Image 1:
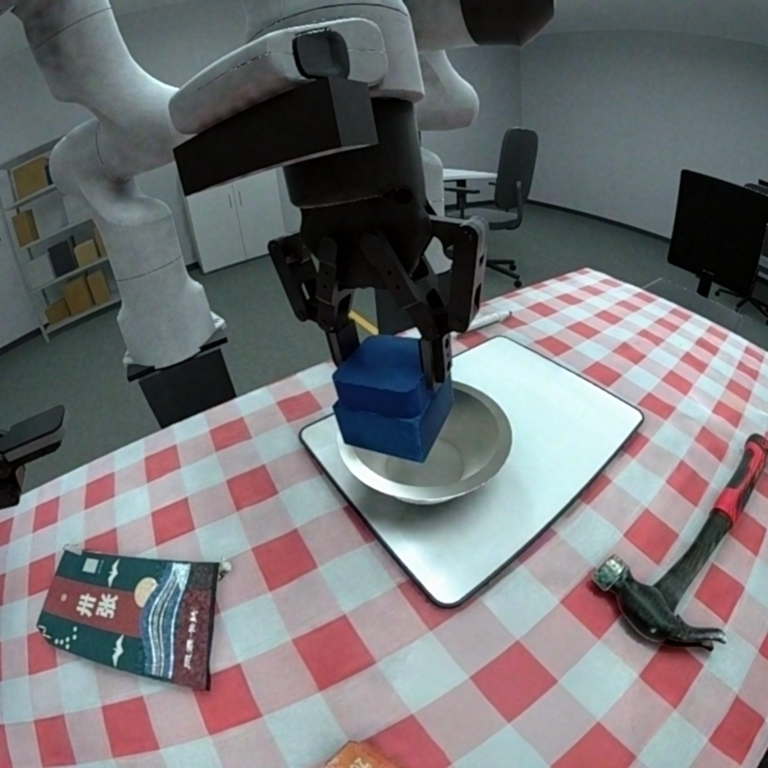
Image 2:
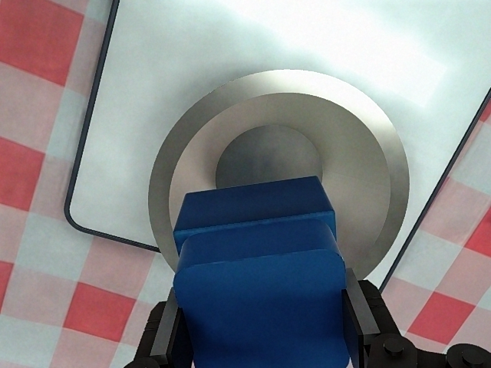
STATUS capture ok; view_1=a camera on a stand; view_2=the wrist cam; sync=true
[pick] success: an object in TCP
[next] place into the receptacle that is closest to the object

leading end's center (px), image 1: (400, 424)
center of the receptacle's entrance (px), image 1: (424, 428)
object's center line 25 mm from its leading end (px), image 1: (395, 398)
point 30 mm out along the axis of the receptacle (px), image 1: (424, 397)
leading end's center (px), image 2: (259, 240)
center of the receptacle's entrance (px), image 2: (282, 206)
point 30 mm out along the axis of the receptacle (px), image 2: (294, 233)
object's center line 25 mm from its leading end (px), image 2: (261, 270)
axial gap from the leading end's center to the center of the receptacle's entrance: 9.1 mm
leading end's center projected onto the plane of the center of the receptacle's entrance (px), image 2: (257, 232)
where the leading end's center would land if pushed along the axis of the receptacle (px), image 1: (400, 433)
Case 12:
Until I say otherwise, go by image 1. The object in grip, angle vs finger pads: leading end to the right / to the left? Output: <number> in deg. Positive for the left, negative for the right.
0.7
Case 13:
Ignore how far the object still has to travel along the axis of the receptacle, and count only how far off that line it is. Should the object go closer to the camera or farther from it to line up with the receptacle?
Farther
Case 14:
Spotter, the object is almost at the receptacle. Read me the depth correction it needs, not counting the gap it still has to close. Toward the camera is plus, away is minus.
-5.3 mm
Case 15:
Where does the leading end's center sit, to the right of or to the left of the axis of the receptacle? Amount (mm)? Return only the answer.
18.5 mm left
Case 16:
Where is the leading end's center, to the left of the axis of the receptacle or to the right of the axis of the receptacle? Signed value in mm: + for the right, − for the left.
-18.5
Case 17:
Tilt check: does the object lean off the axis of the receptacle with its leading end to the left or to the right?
right
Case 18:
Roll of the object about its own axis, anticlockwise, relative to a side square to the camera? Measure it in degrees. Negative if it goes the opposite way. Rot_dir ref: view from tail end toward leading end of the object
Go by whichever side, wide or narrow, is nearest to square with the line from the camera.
-31.6
